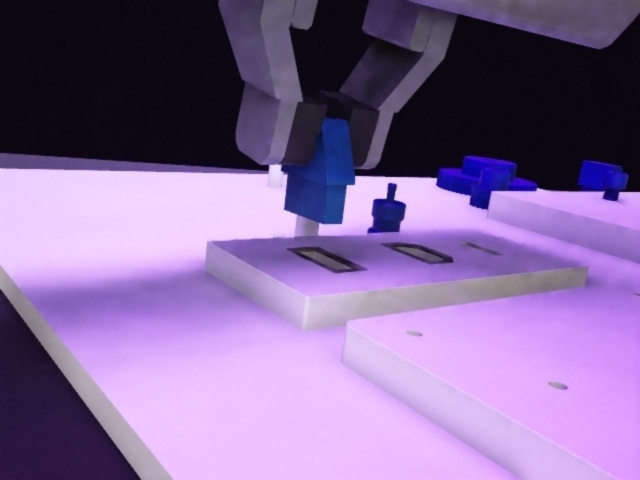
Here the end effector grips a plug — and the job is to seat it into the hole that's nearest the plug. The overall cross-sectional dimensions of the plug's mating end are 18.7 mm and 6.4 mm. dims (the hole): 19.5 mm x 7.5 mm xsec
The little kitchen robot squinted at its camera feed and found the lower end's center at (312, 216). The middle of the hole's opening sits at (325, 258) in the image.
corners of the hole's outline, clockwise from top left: (294, 250), (315, 248), (357, 268), (336, 270)
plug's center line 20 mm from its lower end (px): (320, 143)
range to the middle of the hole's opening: 18.9 cm
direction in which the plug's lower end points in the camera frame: [-0.11, 0.97, 0.22]
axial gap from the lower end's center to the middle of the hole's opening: 12 mm
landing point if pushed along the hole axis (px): (307, 257)
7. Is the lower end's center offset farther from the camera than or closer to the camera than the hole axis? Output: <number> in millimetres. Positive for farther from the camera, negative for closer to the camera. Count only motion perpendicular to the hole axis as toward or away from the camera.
-1
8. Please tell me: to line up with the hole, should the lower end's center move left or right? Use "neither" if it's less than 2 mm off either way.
right
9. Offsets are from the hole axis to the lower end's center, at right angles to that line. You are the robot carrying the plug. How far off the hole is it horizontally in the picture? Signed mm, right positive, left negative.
-5 mm
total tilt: 1°
